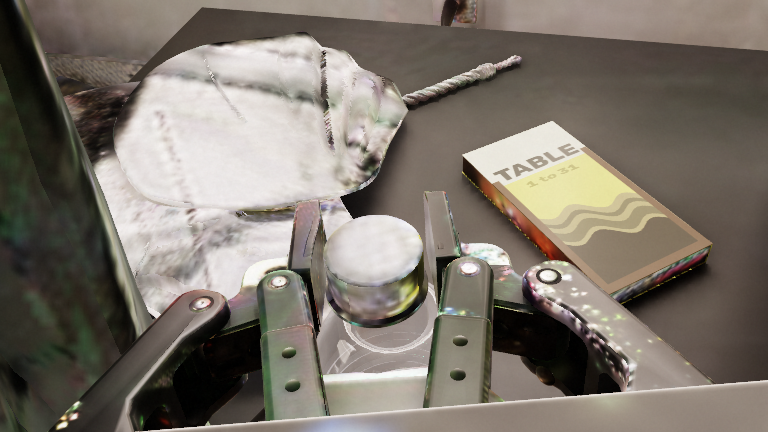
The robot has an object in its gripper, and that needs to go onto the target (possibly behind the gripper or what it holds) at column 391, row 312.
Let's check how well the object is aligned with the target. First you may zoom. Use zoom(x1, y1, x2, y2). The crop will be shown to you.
zoom(230, 192, 470, 432)
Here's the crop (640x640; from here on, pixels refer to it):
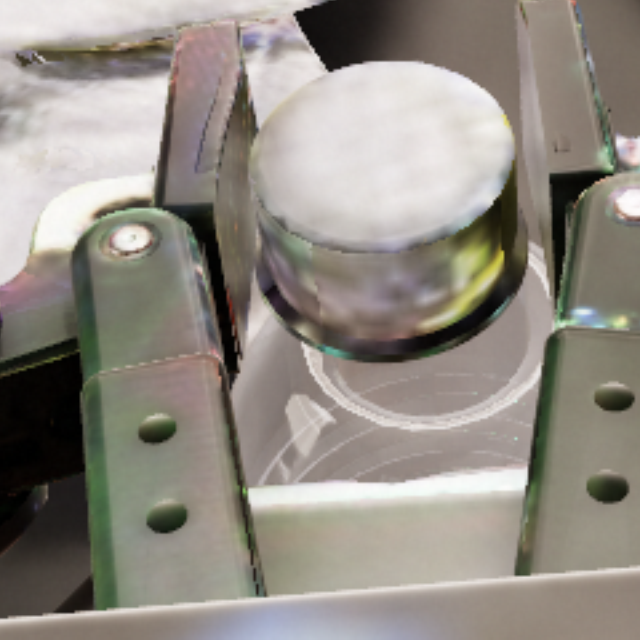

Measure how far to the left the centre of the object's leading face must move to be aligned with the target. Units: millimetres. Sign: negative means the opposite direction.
-3.7
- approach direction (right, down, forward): [0.07, 0.74, 0.67]
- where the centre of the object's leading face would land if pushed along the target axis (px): (404, 360)

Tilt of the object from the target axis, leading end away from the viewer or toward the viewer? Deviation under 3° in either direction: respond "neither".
neither
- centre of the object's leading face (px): (392, 255)
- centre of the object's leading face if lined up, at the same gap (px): (419, 214)
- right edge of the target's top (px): (574, 305)
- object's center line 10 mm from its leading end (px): (385, 197)
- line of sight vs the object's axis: 41°

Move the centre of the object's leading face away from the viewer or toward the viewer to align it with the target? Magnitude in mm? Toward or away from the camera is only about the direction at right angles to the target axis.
5.9 mm away

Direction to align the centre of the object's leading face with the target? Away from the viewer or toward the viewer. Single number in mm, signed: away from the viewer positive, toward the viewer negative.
5.9
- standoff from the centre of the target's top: 19.9 mm
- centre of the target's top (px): (429, 320)
